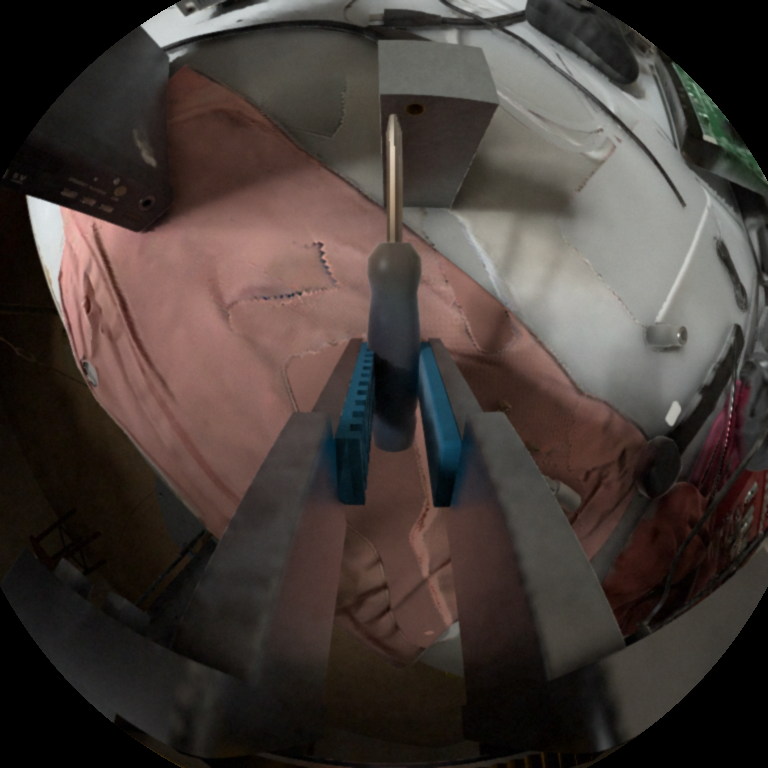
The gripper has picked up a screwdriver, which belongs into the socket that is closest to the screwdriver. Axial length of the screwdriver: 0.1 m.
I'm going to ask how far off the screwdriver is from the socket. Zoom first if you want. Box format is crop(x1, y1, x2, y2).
crop(320, 60, 460, 200)
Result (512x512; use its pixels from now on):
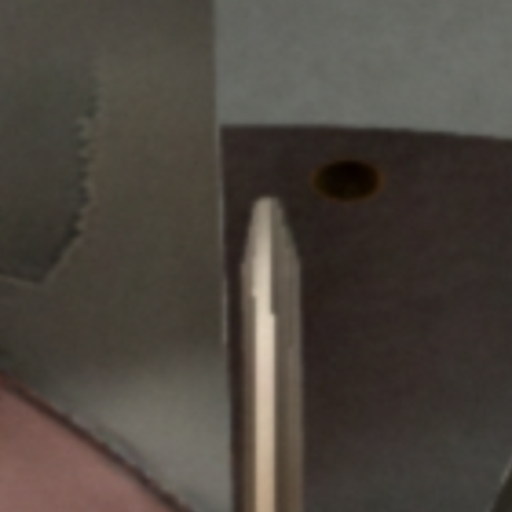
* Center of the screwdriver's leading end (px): (269, 197)
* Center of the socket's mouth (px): (347, 181)
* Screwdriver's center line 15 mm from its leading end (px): (272, 381)
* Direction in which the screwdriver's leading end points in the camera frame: [-0.01, -0.88, -0.47]
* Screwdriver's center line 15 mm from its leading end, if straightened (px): (276, 351)
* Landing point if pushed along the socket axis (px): (268, 181)
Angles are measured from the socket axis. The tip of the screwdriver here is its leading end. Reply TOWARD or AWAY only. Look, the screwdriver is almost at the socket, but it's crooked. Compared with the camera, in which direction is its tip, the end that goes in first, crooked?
TOWARD
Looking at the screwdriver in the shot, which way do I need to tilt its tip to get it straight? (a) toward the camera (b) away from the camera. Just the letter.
b
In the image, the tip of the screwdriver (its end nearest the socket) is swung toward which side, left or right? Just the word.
right
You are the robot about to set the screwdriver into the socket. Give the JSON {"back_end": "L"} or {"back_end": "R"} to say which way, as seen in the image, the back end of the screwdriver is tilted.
{"back_end": "L"}
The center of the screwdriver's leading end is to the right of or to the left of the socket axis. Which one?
Left
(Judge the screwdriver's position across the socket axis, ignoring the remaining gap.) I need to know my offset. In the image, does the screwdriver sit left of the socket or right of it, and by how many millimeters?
Left of it, 5.5 mm
